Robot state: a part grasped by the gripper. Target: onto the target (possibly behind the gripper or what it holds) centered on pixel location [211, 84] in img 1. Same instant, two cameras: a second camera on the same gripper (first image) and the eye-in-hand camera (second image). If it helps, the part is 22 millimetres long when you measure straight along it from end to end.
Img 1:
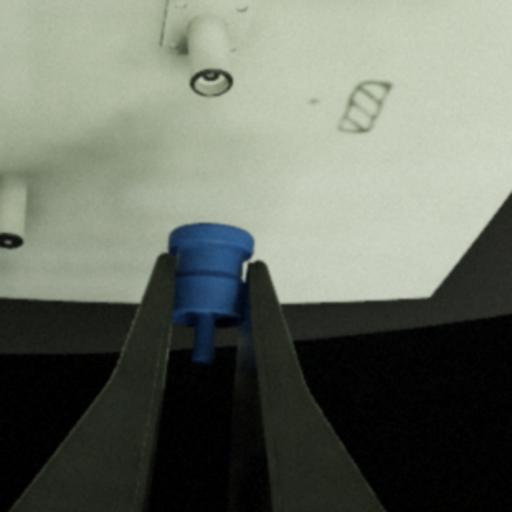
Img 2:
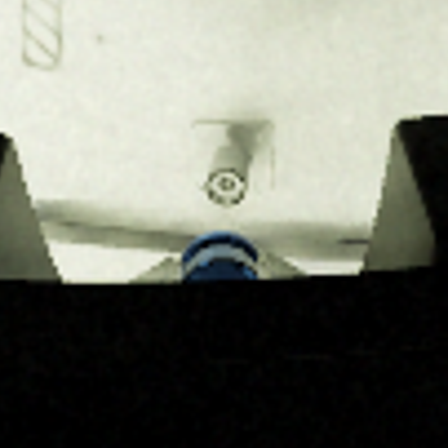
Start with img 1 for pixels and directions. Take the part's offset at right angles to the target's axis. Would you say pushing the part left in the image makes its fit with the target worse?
Yes
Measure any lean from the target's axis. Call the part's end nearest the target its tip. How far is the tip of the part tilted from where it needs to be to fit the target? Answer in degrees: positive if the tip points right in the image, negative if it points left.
+7°
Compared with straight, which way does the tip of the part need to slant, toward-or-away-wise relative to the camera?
Away from the camera
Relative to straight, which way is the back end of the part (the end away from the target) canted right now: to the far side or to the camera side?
Far side
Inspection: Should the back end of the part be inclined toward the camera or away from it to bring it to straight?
The back end should be inclined 10° toward the camera.
